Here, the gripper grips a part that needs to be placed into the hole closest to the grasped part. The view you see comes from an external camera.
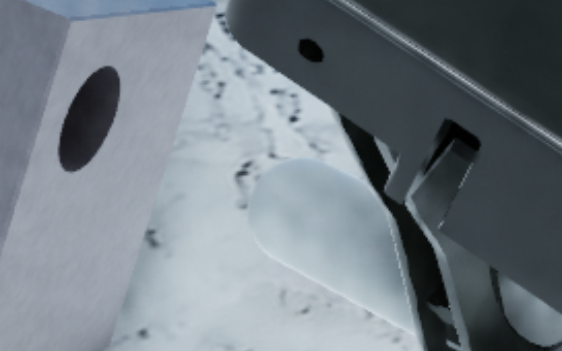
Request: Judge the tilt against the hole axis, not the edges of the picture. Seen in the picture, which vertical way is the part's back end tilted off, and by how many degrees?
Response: Down, 3.7°
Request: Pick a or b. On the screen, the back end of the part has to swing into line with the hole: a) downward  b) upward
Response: b
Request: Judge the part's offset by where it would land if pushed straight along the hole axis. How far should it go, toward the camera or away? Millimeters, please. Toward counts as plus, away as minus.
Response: -4.5 mm
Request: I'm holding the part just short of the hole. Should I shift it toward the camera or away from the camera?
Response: I should shift it away from the camera.
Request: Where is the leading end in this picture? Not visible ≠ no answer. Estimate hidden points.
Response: (256, 188)
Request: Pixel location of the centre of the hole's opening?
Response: (89, 119)
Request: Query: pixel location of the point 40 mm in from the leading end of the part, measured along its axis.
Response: (540, 334)
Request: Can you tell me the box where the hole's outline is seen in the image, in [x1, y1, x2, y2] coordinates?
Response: [58, 65, 120, 172]
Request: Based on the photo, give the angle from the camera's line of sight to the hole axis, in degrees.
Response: 66.2 deg
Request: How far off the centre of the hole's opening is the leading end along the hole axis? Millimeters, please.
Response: 26.7 mm
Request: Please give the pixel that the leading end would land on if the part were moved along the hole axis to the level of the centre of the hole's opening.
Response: (77, 111)
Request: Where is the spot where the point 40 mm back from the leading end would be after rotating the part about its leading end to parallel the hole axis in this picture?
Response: (549, 314)
